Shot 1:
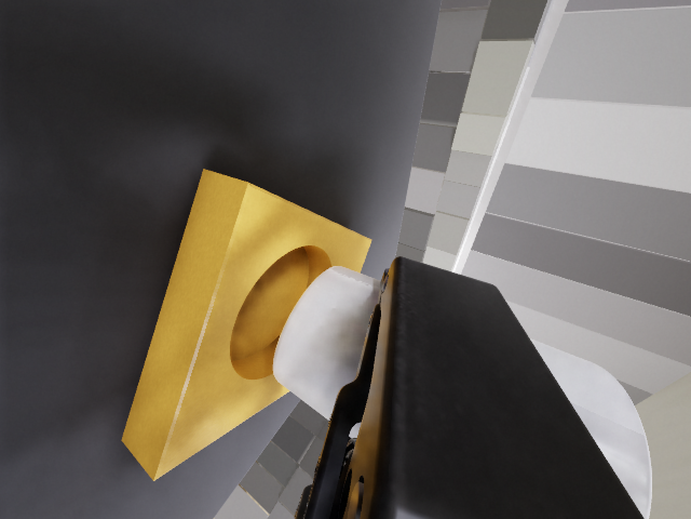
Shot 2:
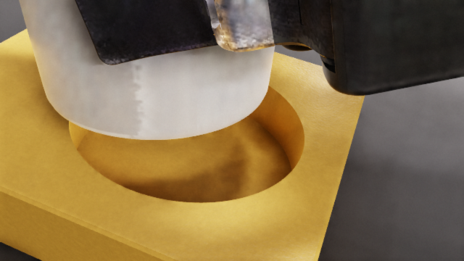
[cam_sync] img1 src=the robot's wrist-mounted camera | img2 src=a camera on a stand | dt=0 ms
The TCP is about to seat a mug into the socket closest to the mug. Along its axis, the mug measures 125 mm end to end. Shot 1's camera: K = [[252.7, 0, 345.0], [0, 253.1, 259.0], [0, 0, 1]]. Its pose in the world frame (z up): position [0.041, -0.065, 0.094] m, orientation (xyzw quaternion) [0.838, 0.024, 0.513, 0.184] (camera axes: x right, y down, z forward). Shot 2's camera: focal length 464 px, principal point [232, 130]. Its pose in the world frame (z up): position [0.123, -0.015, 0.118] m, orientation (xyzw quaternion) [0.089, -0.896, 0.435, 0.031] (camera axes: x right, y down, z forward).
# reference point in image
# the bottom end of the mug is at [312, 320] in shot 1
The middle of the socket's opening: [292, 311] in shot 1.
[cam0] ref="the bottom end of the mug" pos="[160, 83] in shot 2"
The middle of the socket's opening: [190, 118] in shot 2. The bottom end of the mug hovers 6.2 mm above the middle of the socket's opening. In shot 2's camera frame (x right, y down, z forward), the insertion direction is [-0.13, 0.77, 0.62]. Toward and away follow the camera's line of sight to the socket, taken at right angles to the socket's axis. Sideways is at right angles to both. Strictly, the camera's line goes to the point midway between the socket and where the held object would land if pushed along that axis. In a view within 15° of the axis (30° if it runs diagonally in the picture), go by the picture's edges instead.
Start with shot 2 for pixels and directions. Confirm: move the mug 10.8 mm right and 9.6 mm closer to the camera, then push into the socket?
No. Tilt the mug's rear end 5 deg right and 5 deg closer to the camera, pivoting on its leading end. Then make that move, and push it straight in.
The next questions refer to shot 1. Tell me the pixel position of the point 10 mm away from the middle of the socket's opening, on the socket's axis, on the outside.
[307, 319]
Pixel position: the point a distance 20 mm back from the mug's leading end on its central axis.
[343, 336]
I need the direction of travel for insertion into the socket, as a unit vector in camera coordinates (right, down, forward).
[-0.85, -0.33, 0.41]
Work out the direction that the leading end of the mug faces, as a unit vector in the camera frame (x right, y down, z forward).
[-0.88, -0.38, 0.29]
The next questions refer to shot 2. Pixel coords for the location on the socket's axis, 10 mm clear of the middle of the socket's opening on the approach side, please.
[193, 93]
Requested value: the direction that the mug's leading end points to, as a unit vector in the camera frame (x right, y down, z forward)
[-0.04, 0.83, 0.56]
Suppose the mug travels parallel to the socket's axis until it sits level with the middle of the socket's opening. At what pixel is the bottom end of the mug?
[159, 98]
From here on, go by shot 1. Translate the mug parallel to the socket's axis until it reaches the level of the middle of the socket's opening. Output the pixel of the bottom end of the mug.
[304, 315]
